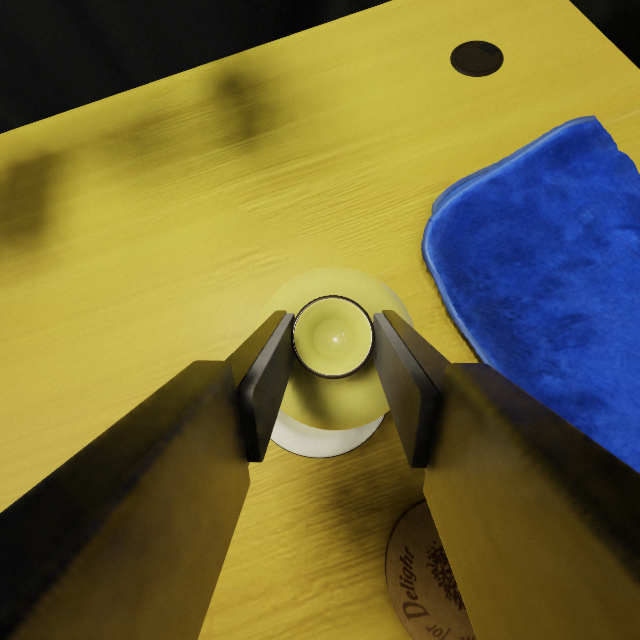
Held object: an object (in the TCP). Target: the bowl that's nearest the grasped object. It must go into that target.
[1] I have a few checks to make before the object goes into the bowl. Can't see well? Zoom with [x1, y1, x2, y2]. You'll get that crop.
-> [230, 230, 540, 540]
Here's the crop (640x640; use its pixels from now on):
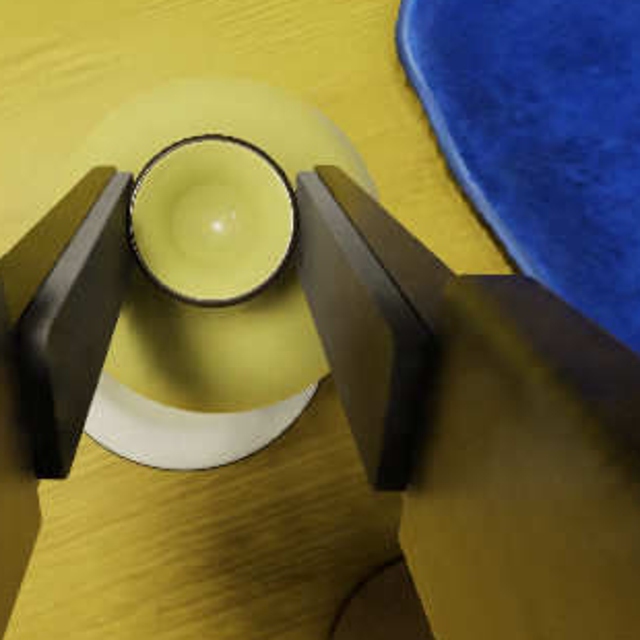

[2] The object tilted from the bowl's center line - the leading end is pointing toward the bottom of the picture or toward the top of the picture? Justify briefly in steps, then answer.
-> Leading end at [212, 234]
30 mm back along its center line: [211, 219]
If it were straight, that would be at [209, 209]
The difference has a component of 9.5 px toward the bottom of the picture
At about 5.98 px/mm, that's 9.5 / 5.98 = 1.6 mm
Its tail end leans asin(1.6 / 30) = 3° that way, so its leading end points toward the top of the picture
Final answer: up

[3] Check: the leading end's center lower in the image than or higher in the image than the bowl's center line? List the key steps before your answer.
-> Leading end at [212, 234], bowl at [181, 301]
Gap along the axis ≈ 36.7 mm
Pushed straight in, it lands at [215, 250]
Its miss has a component of 51.3 px toward the top of the picture
Scale that way ≈ 3.39 px/mm
Offset = 51.3 / 3.39 = 15.1 mm
Final answer: higher

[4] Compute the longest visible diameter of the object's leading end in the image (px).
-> 335 px

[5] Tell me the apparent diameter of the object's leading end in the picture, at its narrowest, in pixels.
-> 332 px

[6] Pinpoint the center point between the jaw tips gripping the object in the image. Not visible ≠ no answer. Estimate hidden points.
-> [214, 214]

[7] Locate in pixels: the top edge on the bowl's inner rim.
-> [181, 161]

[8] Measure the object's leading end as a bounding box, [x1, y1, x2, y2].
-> [50, 77, 383, 412]

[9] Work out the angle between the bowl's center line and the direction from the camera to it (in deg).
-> 5°

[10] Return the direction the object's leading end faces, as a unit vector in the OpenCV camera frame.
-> [0.06, 0.18, 0.98]

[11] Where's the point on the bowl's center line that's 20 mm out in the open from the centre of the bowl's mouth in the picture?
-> [174, 302]

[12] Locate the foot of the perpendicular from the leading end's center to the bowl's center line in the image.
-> [167, 302]
